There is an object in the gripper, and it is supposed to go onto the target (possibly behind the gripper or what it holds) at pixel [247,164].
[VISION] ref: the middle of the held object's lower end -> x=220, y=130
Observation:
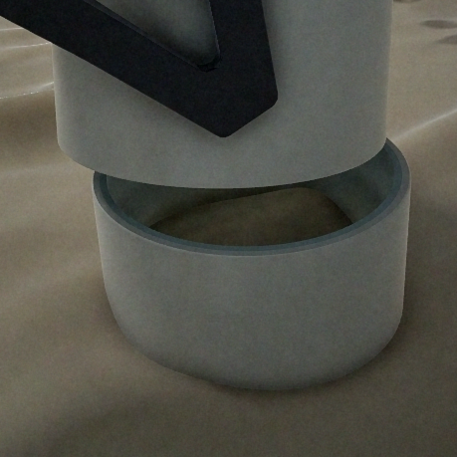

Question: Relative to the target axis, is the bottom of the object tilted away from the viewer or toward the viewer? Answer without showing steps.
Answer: toward
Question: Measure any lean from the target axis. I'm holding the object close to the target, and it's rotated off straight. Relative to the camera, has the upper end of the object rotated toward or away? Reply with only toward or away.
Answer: away
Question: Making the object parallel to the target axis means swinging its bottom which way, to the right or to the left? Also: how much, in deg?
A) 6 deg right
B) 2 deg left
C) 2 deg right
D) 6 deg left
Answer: C
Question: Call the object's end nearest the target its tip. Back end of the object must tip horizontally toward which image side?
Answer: Left
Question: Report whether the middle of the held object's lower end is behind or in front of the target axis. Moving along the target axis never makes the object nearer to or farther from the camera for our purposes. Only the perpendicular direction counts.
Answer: behind
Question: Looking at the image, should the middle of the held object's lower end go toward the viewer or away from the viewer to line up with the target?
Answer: toward
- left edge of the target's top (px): x=91, y=170
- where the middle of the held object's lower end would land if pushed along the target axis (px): x=221, y=158
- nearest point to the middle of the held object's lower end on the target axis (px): x=246, y=135
